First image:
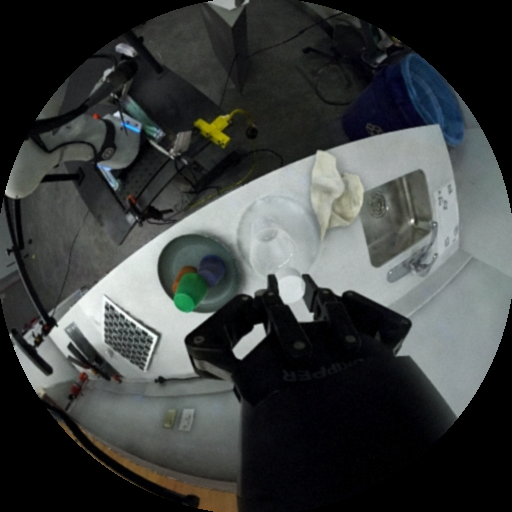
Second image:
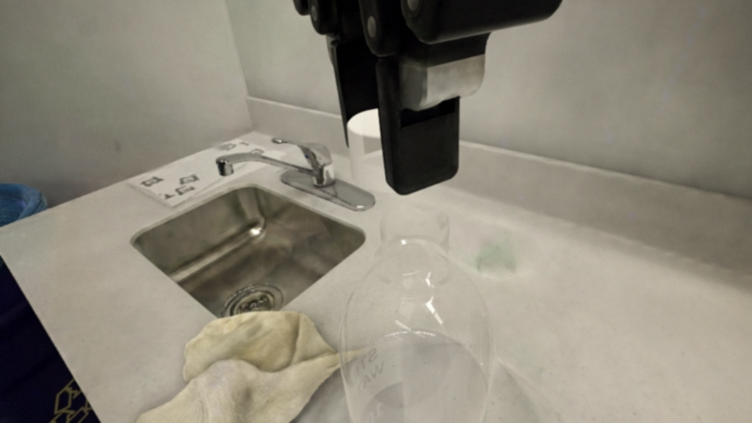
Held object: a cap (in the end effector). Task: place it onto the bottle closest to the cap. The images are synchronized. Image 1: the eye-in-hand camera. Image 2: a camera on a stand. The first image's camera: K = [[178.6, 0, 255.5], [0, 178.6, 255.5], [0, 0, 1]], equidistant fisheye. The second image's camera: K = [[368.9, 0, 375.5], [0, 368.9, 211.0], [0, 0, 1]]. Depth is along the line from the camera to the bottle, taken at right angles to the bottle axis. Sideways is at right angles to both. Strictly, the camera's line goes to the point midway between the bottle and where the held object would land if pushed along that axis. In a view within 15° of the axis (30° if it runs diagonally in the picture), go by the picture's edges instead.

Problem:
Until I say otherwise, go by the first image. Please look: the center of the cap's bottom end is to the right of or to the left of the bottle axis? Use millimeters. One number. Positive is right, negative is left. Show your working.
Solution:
Leading end at (287, 280), bottle at (279, 270)
Gap along the axis ≈ 38.4 mm
Pushed straight on, it lands at (281, 266)
Its miss has a component of 3.9 px right
Scale that way ≈ 0.84 px/mm
Offset = 3.9 / 0.84 = 4.6 mm
Answer: 4.6
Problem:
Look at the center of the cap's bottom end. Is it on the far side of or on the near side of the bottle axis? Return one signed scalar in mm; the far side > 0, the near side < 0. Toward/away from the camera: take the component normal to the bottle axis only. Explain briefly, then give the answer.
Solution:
The first image: leading end at (287, 280), bottle at (279, 270)
The second image: leading end at (394, 171), bottle at (414, 258)
Let g be the gap along the axis, d the offset away from the first image's camera, and s the offset to the right in the first image
s ≈ 4.6 mm
In the first image it looks 12.3 mm out along the axis: 0.43 g + 0.9 d - 0.02 s = 12.3
In the second image it looks 29.2 mm out along the axis: 0.77 g + 0.49 d + 0.41 s = 29.2
Solving: g = 38.4 mm, d = -4.6 mm
Answer: -4.6
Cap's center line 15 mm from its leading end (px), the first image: (289, 288)
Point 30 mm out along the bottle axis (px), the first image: (282, 282)
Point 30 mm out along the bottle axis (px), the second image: (414, 192)
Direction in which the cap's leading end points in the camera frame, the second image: [0.05, 0.85, 0.53]
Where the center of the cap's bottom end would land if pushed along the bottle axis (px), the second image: (398, 259)
